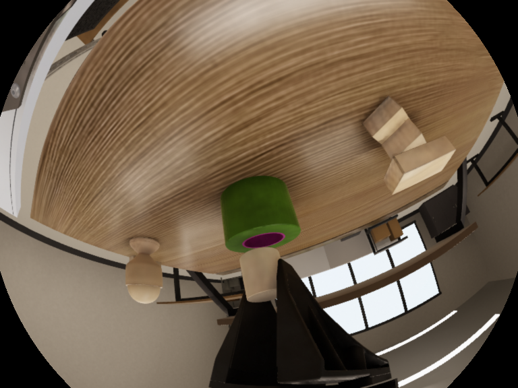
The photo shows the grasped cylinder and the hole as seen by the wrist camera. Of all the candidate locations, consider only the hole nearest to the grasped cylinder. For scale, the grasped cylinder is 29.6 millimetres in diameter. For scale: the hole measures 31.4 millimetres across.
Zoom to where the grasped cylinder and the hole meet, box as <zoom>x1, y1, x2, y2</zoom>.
<zoom>200, 200, 310, 310</zoom>
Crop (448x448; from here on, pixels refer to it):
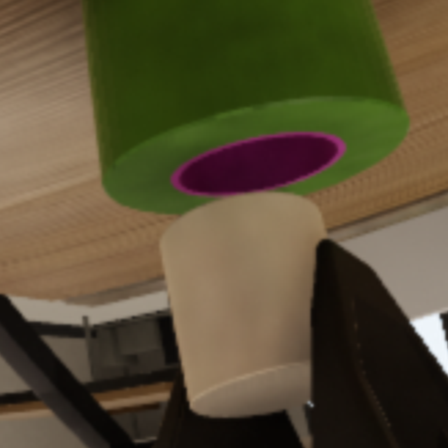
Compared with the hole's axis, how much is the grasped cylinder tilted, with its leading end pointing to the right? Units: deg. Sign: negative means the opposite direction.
-2
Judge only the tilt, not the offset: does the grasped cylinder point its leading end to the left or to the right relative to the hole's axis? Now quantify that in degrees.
2° left
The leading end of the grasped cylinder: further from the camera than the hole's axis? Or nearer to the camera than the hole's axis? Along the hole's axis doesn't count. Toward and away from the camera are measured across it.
nearer
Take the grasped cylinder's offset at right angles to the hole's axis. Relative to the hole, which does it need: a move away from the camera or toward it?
away
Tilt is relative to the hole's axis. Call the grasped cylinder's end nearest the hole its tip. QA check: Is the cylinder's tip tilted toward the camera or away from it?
The tip is tilted 13° away from the camera.
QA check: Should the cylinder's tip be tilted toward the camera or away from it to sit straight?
The tip should be tilted 13° toward the camera.
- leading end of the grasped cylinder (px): (240, 232)
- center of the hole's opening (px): (259, 167)
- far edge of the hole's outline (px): (262, 189)
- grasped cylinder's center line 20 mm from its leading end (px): (265, 334)
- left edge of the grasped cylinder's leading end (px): (159, 250)
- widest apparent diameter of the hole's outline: 161 px
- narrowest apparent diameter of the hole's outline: 49 px
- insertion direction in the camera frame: [-0.19, -0.83, 0.53]
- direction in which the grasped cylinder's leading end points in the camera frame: [-0.21, -0.68, 0.70]
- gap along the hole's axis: 13.1 mm
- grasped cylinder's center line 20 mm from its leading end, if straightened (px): (263, 340)
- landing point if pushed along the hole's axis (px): (227, 164)
